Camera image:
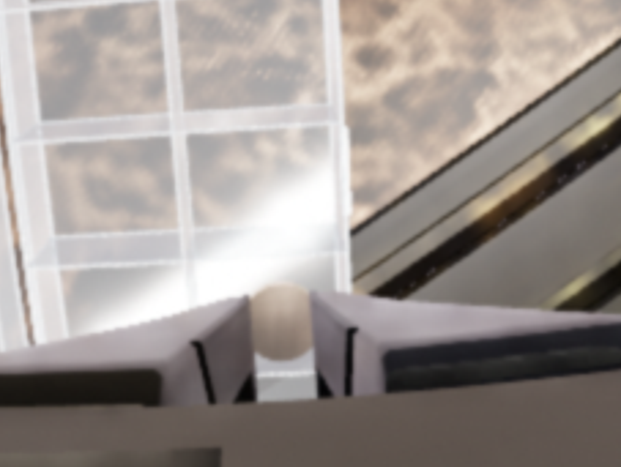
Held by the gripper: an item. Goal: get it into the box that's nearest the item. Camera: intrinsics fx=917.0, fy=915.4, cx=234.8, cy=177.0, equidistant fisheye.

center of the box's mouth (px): x=261, y=193
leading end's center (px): x=280, y=316
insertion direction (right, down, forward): [0.03, -0.25, 0.97]
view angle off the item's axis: 16 deg
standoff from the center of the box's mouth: 34.0 mm
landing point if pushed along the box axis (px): x=277, y=245
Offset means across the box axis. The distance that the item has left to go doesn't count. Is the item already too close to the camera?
No
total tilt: 7 deg
